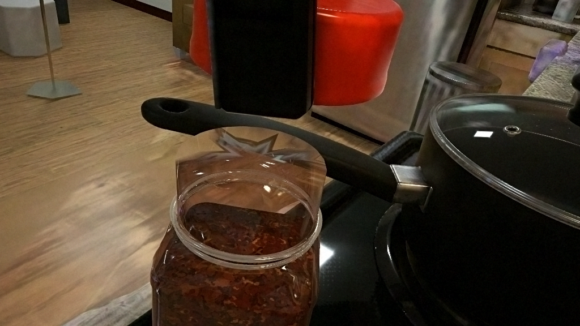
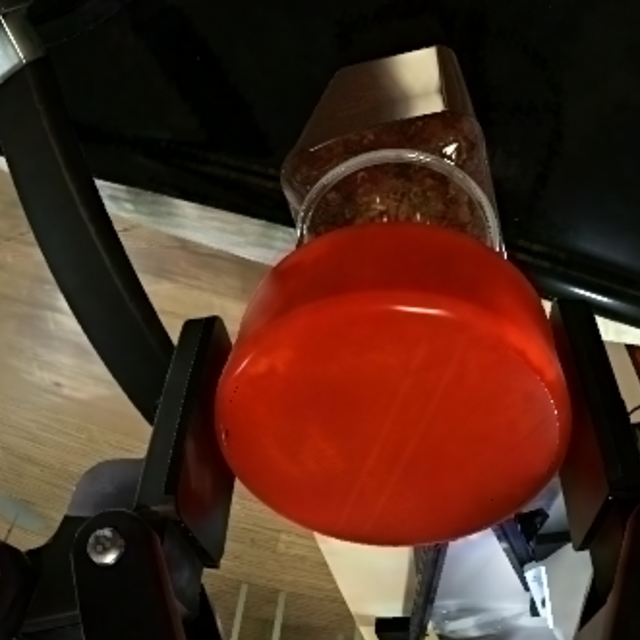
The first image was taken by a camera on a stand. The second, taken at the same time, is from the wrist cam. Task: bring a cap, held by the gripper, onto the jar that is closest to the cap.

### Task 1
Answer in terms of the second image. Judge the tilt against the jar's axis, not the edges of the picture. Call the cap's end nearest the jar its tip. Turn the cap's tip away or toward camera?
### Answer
toward
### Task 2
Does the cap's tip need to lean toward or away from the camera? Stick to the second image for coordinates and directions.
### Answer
It needs to lean toward the camera.
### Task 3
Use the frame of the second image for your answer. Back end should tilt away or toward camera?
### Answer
away
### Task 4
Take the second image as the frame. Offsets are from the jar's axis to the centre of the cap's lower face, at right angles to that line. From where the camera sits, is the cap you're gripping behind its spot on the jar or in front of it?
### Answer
In front
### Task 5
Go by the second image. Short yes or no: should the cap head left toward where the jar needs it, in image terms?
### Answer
Yes
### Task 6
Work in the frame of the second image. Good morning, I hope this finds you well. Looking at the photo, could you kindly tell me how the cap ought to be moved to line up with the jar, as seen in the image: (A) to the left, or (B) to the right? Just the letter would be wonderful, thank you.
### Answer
A
